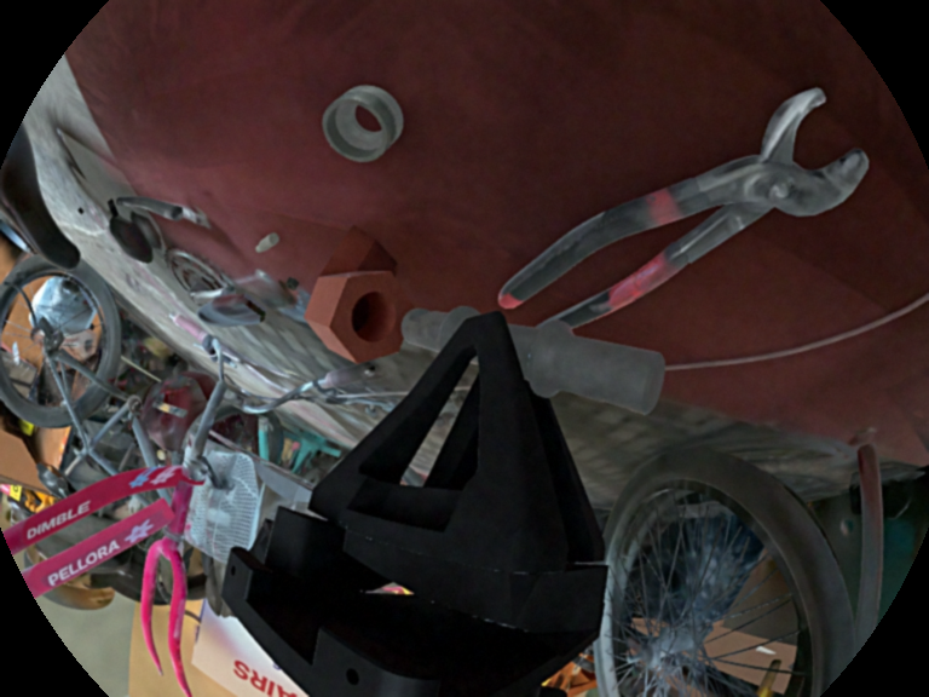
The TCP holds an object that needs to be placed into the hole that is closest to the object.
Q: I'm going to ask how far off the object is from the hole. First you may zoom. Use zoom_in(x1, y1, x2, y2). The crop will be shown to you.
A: zoom_in(280, 190, 590, 500)
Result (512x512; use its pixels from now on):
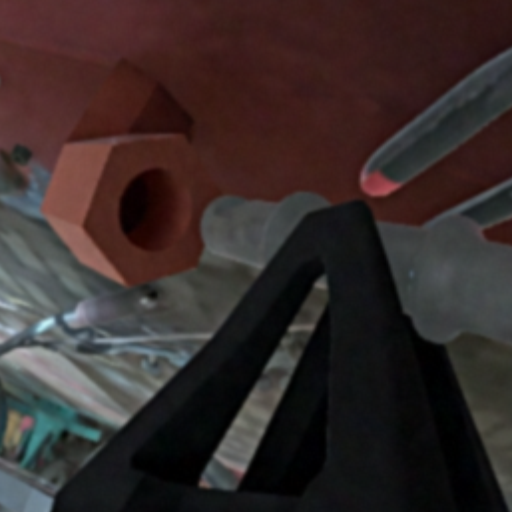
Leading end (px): (223, 225)
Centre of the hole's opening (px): (156, 210)
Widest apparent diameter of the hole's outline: 84 px
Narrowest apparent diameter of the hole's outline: 72 px
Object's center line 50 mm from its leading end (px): (361, 257)
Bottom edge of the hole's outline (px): (147, 251)
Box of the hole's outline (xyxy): [118, 168, 191, 251]
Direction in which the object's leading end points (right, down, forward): [-0.68, -0.18, 0.71]
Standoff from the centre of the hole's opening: 22.2 mm
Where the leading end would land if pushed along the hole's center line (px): (183, 215)
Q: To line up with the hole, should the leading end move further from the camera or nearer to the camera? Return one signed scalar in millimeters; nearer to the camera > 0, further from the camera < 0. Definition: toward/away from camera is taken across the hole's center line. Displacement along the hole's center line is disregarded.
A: 9.5
